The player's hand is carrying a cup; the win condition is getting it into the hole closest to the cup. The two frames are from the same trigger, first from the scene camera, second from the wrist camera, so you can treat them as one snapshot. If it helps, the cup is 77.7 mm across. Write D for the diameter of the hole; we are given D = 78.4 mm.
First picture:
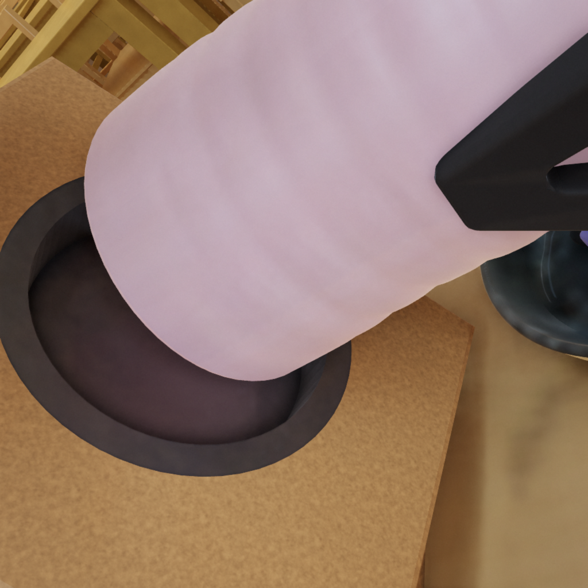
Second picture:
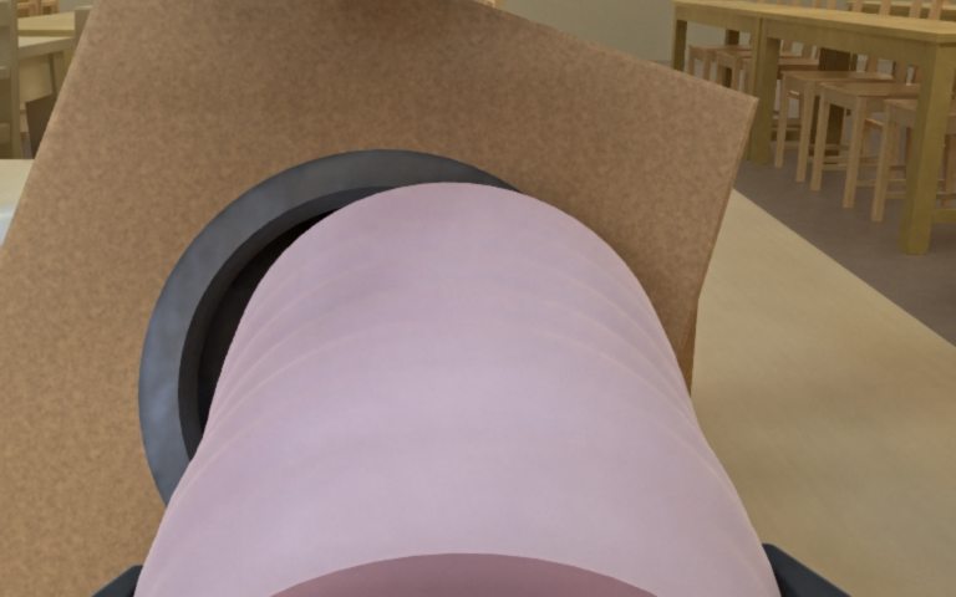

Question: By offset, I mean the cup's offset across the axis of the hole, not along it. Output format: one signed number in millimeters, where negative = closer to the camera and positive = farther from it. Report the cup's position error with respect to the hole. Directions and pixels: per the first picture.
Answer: 11.9
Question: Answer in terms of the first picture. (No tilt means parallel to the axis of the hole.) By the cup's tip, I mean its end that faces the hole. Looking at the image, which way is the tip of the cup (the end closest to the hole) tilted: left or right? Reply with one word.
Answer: left
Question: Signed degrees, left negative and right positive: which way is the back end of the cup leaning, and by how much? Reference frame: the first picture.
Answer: +22°
